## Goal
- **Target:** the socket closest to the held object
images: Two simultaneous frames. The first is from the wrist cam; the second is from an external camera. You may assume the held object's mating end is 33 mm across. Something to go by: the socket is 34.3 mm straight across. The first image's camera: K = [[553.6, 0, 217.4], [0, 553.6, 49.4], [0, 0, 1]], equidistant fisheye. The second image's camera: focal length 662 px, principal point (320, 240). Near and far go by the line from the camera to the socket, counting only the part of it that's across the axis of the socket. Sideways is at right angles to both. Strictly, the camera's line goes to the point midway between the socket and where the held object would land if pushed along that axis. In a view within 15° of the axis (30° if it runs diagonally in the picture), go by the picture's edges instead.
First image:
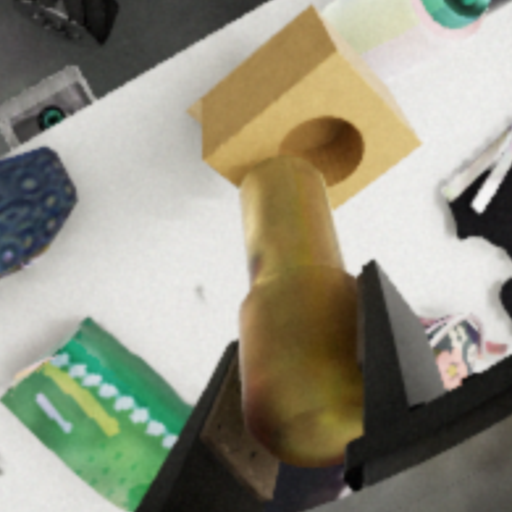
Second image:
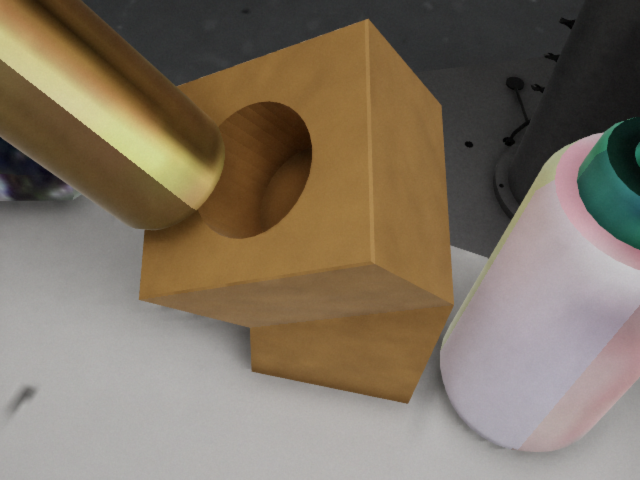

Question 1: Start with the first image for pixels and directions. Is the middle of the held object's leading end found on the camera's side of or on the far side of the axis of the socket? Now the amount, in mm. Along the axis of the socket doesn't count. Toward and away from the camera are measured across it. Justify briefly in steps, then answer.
The first image: leading end at (281, 191), socket at (321, 154)
The second image: leading end at (171, 173), socket at (250, 168)
Let g be the gap along the axis, d the offset away from the first image's camera, and s the offset to the right in the first image
s ≈ -18.2 mm
In the first image it looks 8.8 mm out along the axis: 0.61 g + 0.79 d + 0.05 s = 8.8
In the second image it looks 10.7 mm across the axis (down is positive): 0.99 d - 0.15 s = 10.7
Solving: g = 5.5 mm, d = 8.1 mm
Final answer: 8.1 mm to the far side
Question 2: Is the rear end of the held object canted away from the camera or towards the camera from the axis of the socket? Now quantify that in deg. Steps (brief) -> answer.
Leading end at (281, 191)
50 mm back along its center line: (295, 269)
If it were straight, that would be at (302, 289)
The difference has a component of 18.6 px towards the camera
At about 2.03 px/mm, that's 18.6 / 2.03 = 9.2 mm
Its rear end leans asin(9.2 / 50) = 11° that way, so its leading end points away from the camera
Final answer: 11 degrees towards
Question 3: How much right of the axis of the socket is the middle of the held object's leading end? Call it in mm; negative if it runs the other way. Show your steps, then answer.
Leading end at (281, 191), socket at (321, 154)
Gap along the axis ≈ 5.5 mm
Pushed straight in, it lands at (280, 182)
Its miss has a component of 47.0 px left
Scale that way ≈ 2.58 px/mm
Offset = 47.0 / 2.58 = 18.2 mm
Final answer: -18.2
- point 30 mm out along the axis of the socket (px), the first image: (337, 205)
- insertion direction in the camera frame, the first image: [-0.04, -0.42, 0.91]
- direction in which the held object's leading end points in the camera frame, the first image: [0.02, -0.25, 0.97]
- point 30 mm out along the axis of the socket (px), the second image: (160, 116)
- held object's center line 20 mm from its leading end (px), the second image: (116, 127)
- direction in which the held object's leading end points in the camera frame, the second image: [0.43, 0.42, 0.80]
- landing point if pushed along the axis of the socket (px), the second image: (186, 180)
